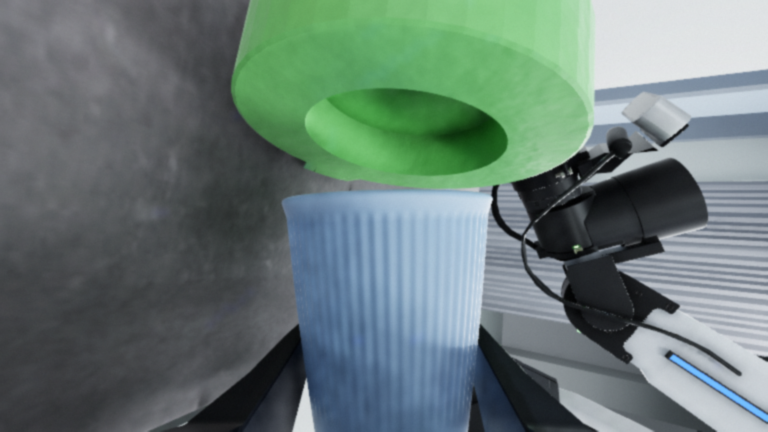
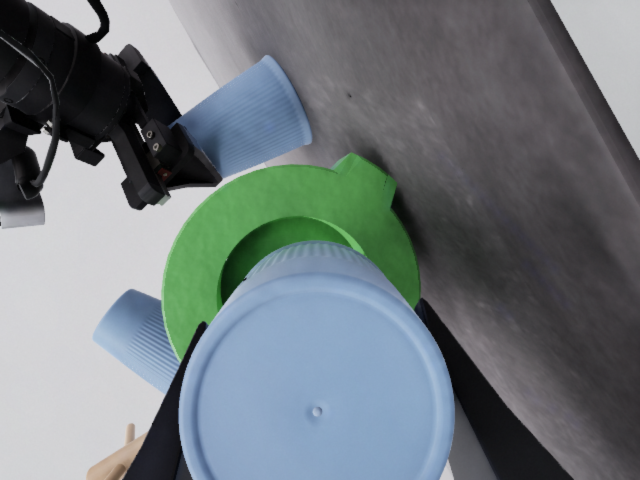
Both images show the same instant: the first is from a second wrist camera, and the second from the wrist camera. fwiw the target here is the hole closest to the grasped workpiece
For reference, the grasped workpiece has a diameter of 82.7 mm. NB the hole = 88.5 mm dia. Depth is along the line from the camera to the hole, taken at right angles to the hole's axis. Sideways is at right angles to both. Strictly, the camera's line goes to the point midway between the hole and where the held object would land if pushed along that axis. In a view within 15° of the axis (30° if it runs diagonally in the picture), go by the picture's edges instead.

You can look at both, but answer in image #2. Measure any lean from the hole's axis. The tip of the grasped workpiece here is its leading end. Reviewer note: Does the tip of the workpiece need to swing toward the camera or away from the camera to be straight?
The tip needs to swing 11° toward the camera.
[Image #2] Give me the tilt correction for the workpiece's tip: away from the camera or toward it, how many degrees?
Toward the camera, 11°
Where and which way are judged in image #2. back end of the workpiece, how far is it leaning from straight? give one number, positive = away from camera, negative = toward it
-11°
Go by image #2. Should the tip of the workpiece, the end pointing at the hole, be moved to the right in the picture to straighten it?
No
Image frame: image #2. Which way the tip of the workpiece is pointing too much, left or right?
It points too much to the right.
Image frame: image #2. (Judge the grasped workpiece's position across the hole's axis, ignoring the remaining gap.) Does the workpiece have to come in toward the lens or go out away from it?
in
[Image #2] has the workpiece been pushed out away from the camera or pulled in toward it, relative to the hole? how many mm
pushed out away from the camera, 9.8 mm
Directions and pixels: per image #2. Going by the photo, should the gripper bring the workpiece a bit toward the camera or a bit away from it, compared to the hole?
A bit toward the camera, 9.8 mm.
